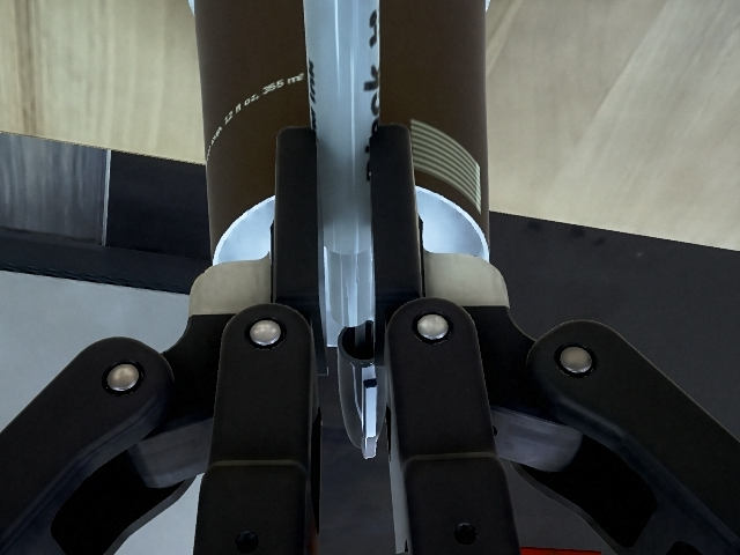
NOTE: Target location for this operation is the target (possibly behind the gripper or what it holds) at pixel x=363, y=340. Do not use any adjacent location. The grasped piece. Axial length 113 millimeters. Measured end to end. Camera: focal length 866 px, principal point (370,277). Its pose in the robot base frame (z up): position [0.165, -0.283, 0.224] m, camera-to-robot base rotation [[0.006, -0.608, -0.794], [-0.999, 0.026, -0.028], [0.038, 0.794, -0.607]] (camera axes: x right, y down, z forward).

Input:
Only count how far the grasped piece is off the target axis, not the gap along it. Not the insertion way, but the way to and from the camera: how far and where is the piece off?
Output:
1.6 mm too close to the camera
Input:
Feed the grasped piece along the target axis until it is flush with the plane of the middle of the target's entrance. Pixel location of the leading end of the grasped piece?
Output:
(351,346)
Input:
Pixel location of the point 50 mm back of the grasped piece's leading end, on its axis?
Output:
(345,142)
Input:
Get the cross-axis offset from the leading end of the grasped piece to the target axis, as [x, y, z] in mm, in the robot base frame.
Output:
[0.0, -2.9, -1.5]
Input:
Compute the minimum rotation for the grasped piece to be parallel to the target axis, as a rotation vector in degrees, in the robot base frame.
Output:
[0, 0, 0]
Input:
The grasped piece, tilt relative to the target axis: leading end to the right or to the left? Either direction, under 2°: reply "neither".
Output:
neither
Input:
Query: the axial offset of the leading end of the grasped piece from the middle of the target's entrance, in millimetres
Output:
14.7 mm
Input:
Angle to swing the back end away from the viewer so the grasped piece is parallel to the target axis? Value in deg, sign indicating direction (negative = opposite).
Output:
0.3
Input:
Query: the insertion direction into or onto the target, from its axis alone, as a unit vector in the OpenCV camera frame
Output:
[-0.01, 0.60, 0.80]
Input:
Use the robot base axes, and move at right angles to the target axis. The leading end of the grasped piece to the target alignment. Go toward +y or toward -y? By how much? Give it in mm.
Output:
-y, 2.9 mm
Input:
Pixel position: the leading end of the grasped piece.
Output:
(350,309)
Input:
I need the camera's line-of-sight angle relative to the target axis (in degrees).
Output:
33.0°
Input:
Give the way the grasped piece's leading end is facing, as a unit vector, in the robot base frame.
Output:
[-1.00, -0.01, -0.01]
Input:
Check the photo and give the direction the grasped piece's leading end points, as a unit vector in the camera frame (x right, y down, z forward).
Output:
[0.00, 0.60, 0.80]
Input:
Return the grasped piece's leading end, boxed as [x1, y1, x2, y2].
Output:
[329, 293, 371, 327]
